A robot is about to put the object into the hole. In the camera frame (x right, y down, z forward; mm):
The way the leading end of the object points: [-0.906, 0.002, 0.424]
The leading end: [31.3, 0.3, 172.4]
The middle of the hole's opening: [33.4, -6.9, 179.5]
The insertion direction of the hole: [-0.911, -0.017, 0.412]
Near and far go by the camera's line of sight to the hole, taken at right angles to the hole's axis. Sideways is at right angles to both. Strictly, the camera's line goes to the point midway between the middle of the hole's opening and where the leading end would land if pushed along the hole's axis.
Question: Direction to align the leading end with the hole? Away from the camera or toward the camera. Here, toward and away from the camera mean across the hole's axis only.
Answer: Away

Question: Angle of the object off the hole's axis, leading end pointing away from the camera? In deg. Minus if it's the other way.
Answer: 1

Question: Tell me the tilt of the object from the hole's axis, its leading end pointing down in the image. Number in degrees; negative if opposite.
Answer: 1

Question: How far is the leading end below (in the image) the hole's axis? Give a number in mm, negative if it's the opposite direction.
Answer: 7
